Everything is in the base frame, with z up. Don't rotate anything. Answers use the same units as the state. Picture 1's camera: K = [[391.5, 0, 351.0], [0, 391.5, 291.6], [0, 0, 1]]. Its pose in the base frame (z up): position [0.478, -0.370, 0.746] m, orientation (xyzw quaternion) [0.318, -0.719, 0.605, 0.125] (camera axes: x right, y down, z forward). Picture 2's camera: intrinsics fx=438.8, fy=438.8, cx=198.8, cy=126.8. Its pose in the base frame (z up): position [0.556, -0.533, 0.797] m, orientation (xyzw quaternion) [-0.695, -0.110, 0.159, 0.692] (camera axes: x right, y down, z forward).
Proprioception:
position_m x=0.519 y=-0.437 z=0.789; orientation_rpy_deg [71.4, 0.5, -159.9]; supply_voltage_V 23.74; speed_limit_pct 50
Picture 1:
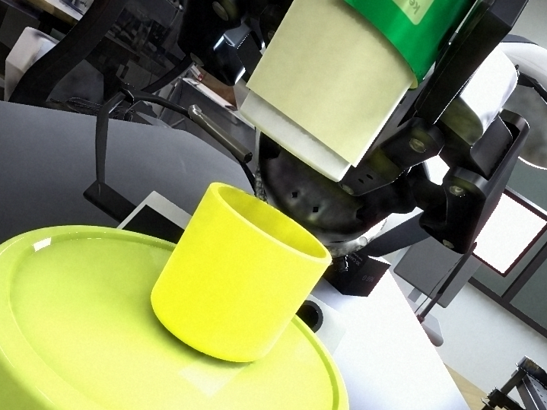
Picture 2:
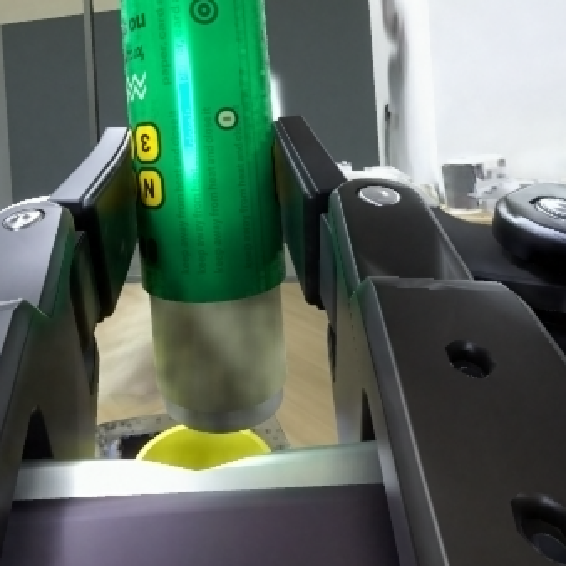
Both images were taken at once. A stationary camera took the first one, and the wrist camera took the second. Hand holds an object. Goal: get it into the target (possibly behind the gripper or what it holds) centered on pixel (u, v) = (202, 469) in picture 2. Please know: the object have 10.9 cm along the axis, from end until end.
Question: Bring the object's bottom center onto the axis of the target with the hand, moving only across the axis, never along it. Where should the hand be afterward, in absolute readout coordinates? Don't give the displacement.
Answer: x=0.514 y=-0.439 z=0.789
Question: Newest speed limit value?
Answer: 50%
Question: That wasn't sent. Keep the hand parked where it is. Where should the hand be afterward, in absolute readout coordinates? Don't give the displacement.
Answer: x=0.519 y=-0.437 z=0.789
